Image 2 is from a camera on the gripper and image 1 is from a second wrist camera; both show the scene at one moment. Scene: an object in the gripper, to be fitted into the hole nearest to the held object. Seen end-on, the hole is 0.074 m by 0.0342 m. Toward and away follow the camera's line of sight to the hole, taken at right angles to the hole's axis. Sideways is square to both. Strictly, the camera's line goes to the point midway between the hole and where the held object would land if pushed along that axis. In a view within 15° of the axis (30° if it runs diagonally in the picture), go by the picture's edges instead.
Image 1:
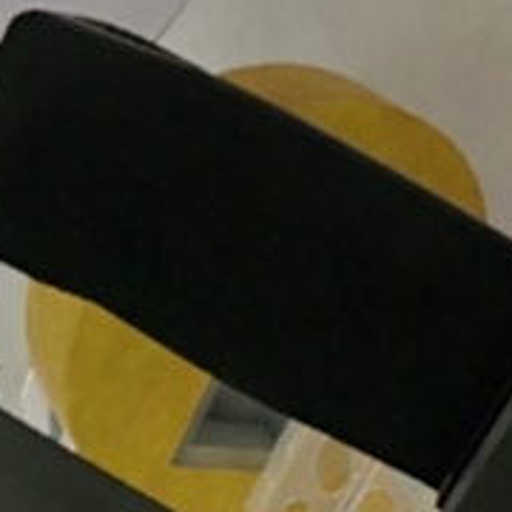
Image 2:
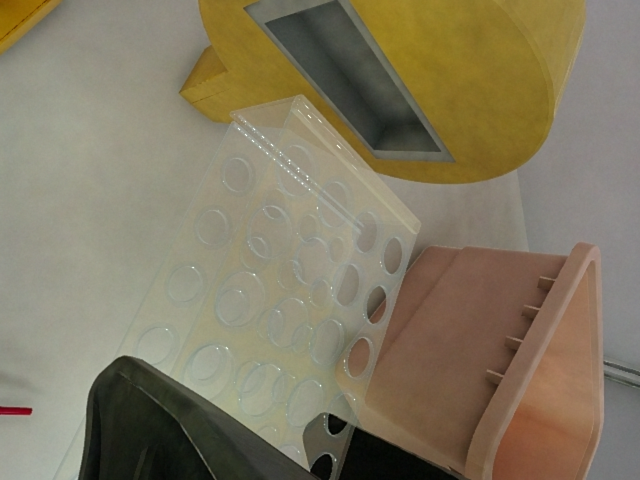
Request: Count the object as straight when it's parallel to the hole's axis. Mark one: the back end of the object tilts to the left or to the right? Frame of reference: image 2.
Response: right
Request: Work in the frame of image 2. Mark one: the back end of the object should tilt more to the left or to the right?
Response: left
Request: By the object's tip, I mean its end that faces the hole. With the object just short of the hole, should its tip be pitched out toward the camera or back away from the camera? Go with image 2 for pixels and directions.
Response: Out toward the camera
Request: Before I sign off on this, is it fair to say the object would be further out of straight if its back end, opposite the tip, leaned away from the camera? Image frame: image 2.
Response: No
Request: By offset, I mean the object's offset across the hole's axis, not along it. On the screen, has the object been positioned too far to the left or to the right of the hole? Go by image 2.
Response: It has been positioned too far to the right.
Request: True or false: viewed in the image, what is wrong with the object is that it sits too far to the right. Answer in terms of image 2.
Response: True
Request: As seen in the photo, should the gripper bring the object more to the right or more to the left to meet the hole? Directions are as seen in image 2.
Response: It should bring it more to the left.
